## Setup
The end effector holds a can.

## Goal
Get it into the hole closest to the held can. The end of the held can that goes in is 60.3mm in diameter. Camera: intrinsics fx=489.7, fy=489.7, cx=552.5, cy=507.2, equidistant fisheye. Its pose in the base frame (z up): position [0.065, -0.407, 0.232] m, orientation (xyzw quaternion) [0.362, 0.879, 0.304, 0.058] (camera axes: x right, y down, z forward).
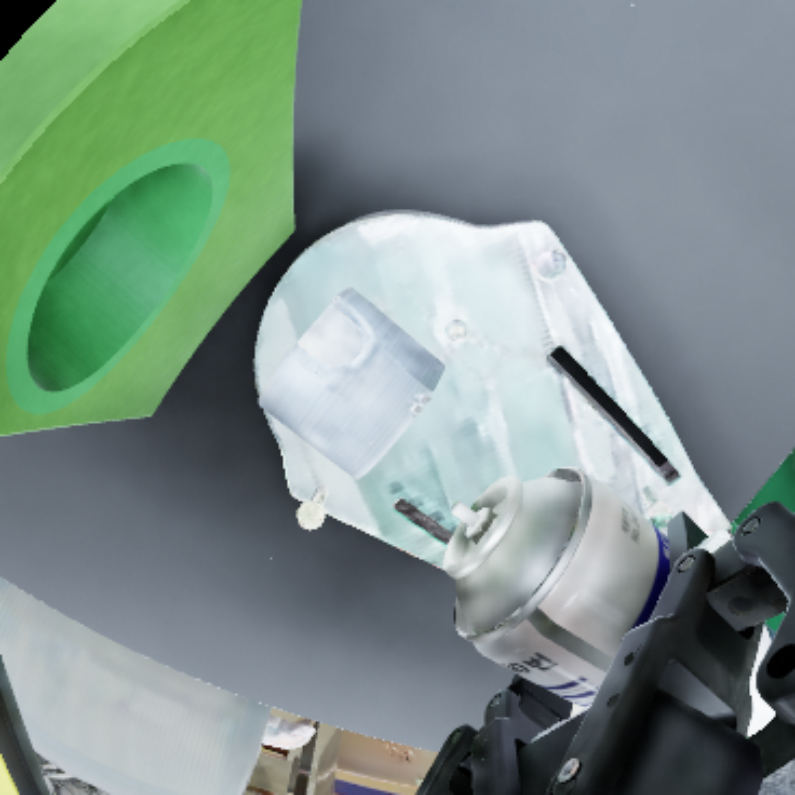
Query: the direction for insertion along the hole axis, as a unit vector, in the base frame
[0.00, -1.00, 0.00]

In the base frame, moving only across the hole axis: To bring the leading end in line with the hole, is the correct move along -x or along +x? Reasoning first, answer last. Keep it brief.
Move toward the bottom of the picture ≈ 6.7 mm, along [0.86, 0.00, 0.51]
Move to the far side ≈ 0.8 mm, along [0.51, 0.00, -0.86]
x: 6.7 × 0.86 + 0.8 × 0.51 = 6.2 mm
Answer: +x

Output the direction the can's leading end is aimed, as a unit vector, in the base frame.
[0.08, -0.99, -0.12]

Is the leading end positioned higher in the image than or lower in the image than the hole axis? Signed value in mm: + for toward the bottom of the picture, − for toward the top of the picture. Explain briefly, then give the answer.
Leading end at (453, 505), hole at (123, 279)
Gap along the axis ≈ 107.6 mm
Pushed straight in, it lands at (139, 256)
Its miss has a component of 28.0 px toward the top of the picture
Scale that way ≈ 4.16 px/mm
Offset = 28.0 / 4.16 = 6.7 mm
Answer: -6.7

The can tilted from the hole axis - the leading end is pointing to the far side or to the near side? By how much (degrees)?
far side, 8°

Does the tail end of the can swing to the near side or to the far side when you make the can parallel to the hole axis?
far side

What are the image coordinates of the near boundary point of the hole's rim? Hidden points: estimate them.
(71, 240)

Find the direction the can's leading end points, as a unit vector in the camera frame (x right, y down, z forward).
[-0.74, -0.57, -0.36]

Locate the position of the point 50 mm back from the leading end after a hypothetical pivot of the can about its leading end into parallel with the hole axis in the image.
(575, 593)
